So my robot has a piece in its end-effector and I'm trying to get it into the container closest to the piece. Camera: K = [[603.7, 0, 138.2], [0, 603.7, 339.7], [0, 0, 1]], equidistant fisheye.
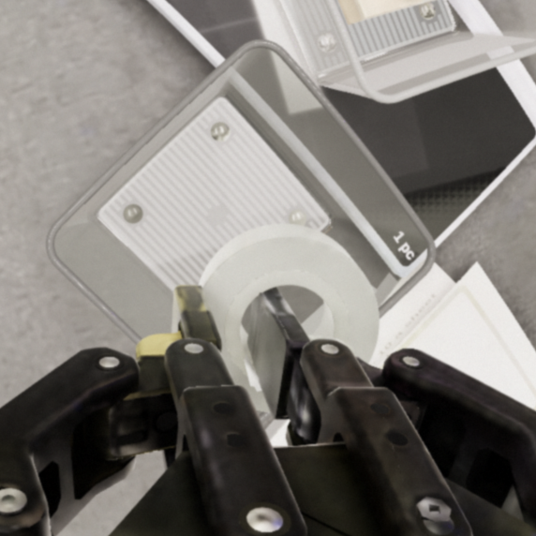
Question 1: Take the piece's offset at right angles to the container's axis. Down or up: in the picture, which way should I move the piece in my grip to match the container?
up

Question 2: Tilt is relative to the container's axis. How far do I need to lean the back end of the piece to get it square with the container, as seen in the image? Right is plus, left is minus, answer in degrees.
10°

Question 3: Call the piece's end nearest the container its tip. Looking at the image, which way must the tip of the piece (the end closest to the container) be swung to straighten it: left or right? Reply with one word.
left

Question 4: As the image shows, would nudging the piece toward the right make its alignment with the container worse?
Yes

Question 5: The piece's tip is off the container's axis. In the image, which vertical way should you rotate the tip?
Down

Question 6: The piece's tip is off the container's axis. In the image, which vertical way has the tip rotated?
Up
